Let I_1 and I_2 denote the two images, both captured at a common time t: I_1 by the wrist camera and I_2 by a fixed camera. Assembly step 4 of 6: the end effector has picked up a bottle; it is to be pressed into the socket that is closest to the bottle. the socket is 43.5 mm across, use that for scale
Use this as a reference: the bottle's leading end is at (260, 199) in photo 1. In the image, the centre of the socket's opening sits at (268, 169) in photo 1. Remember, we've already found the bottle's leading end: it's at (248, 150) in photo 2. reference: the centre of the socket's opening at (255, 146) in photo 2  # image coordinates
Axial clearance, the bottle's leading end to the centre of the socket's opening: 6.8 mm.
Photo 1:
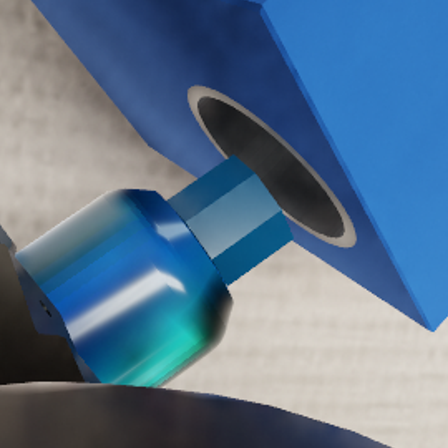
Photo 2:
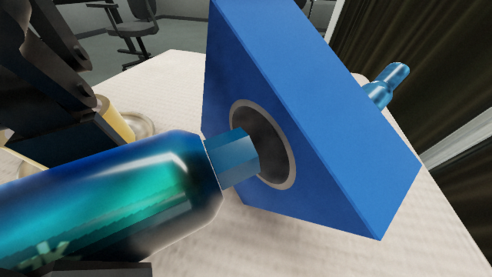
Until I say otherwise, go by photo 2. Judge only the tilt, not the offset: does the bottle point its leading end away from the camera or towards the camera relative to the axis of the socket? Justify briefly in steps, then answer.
If it were straight, the bottle would be seen about 66° from end-on
It's seen about 74° from end-on
Its back end leans 74 - 66 = 8° away from the camera, so its leading end points towards the camera
Answer: towards
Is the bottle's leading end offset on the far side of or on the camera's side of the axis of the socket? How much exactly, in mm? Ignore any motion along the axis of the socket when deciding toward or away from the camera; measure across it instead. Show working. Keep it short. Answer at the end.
Photo 2: leading end at (248, 150), socket at (255, 146)
Photo 1: leading end at (260, 199), socket at (268, 169)
Let g be the gap along the axis, d the offset away from photo 2's camera, and s the offset downward in photo 2
s ≈ -0.3 mm
In photo 2 it looks 3.9 mm out along the axis: 0.89 g + 0.45 d = 3.9
In photo 1 it looks 3.2 mm across the axis (right is positive): -0.73 d + 0.68 s = 3.2
Solving: g = 6.7 mm, d = -4.7 mm
Answer: camera's side, 4.7 mm
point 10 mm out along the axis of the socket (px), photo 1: (237, 201)
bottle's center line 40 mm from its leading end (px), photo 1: (106, 308)
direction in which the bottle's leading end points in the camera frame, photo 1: [0.81, -0.57, 0.14]
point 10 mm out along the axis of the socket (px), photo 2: (239, 156)
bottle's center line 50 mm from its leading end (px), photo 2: (126, 201)
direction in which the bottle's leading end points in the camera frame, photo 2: [0.89, -0.35, 0.29]
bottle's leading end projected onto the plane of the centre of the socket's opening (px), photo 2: (259, 144)
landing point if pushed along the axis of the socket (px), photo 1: (281, 177)
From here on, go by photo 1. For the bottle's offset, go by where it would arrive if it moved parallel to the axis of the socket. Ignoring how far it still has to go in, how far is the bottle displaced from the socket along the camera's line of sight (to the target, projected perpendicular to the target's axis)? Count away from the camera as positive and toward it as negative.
-3.3 mm
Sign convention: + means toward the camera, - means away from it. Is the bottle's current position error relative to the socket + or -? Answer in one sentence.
The error is +.
